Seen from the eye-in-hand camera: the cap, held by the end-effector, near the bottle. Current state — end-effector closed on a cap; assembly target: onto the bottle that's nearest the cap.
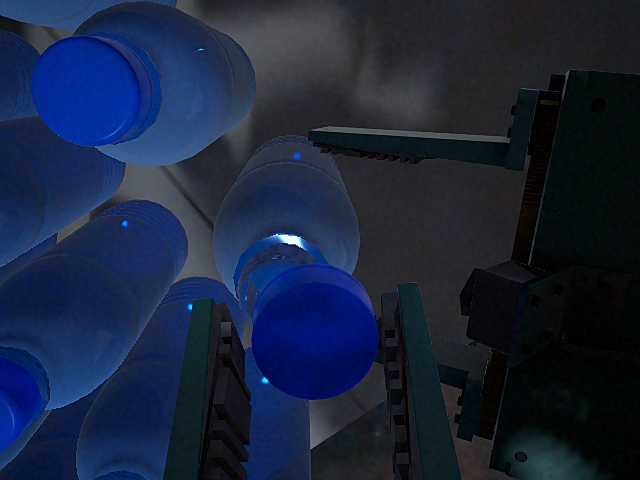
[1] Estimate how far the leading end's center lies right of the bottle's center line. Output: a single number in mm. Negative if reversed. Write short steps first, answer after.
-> Leading end at (313, 320), bottle at (281, 300)
Gap along the axis ≈ 28.5 mm
Pushed straight on, it lands at (311, 280)
Its miss has a component of 29.6 px right
Scale that way ≈ 3.45 px/mm
Offset = 29.6 / 3.45 = 8.6 mm
Answer: 8.6

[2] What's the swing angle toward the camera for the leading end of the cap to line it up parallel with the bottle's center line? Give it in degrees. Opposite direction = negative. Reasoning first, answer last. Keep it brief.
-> If it were straight, the cap would be seen about 24° from end-on
It's seen about 24° from end-on
Its rear end leans 24 - 24 = 0°
Answer: 0

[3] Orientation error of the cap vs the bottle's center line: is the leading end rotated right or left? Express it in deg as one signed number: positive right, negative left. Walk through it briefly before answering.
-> Leading end at (313, 320)
10 mm back along its center line: (315, 338)
If it were straight, that would be at (314, 338)
The difference has a component of 0.8 px right
At about 4.45 px/mm, that's 0.8 / 4.45 = 0.2 mm
Its rear end leans asin(0.2 / 10) = 1° that way, so its leading end points left
Answer: -1

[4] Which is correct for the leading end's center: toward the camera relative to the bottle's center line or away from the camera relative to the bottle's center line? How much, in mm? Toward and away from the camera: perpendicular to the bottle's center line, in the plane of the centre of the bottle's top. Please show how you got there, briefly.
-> Leading end at (313, 320), bottle at (281, 300)
Gap along the axis ≈ 28.5 mm
Pushed straight on, it lands at (311, 280)
Its miss has a component of 20.9 px toward the camera
Scale that way ≈ 3.23 px/mm
Offset = 20.9 / 3.23 = 6.5 mm
Answer: toward, 6.5 mm
